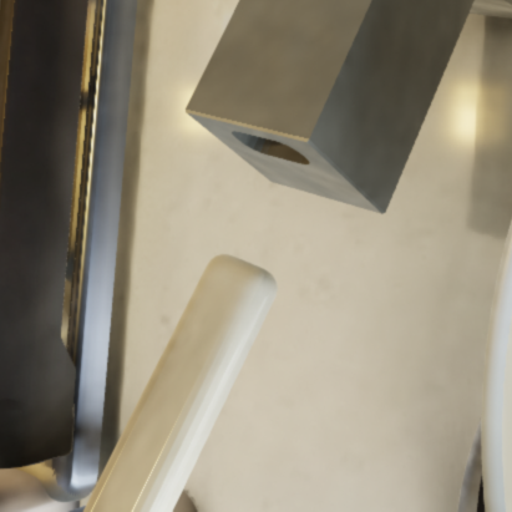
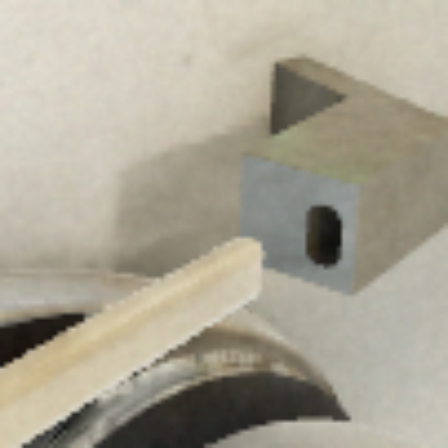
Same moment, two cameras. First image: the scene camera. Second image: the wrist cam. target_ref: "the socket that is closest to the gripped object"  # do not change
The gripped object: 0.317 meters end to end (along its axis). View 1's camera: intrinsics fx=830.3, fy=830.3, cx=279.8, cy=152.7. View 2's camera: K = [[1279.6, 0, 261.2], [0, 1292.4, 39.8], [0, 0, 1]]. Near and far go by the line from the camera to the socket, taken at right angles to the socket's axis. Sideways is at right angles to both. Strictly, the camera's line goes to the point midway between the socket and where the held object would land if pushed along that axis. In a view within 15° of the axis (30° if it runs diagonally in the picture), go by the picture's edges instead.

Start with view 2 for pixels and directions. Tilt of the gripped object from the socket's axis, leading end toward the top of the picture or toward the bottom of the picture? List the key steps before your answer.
Leading end at [253, 263]
50 mm back along its center line: [116, 341]
If it were straight, that would be at [118, 348]
The difference has a component of 7.1 px toward the top of the picture
At about 4.92 px/mm, that's 7.1 / 4.92 = 1.4 mm
Its rear end leans asin(1.4 / 50) = 2° that way, so its leading end points toward the bottom of the picture
Answer: down
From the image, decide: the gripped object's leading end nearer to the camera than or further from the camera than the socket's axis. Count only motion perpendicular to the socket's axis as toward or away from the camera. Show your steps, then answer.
View 2: leading end at [253, 263], socket at [323, 236]
View 1: leading end at [249, 262], socket at [270, 147]
Let g be the gap along the axis, d the offset away from view 2's camera, and s the offset downward in view 2
s ≈ -3.7 mm
In view 2 it looks 17.7 mm out along the axis: 0.61 g + 0.79 d + 0.01 s = 17.7
In view 1 it looks 21.4 mm out along the axis: 0.97 g + 0.04 d - 0.23 s = 21.4
Solving: g = 20.9 mm, d = 6.3 mm
Answer: further
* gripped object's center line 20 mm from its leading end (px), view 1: [202, 361]
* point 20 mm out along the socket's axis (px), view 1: [225, 243]
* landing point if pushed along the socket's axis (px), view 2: [299, 234]
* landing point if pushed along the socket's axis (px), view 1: [293, 165]
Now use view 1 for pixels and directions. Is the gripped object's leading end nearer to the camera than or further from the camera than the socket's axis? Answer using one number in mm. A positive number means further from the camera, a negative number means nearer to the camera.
+4.8
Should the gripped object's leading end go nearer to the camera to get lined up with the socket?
yes
